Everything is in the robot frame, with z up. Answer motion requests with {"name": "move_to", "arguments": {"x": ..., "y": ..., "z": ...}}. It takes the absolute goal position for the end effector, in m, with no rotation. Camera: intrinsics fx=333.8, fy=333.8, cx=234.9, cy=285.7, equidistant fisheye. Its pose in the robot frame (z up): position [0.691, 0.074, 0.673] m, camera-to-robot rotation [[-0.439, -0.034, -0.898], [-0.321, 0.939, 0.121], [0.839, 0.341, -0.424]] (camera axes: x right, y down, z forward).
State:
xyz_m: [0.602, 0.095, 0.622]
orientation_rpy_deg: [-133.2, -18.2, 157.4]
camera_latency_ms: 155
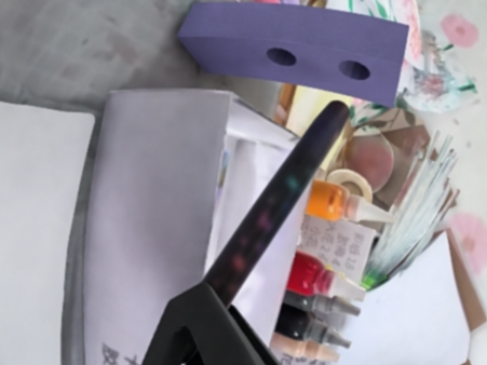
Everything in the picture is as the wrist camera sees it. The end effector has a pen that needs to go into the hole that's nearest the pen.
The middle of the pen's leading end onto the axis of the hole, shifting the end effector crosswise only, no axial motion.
{"name": "move_to", "arguments": {"x": 0.598, "y": 0.095, "z": 0.622}}
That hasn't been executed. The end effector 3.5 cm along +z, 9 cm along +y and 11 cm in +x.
{"name": "move_to", "arguments": {"x": 0.712, "y": 0.185, "z": 0.657}}
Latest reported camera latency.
155 ms
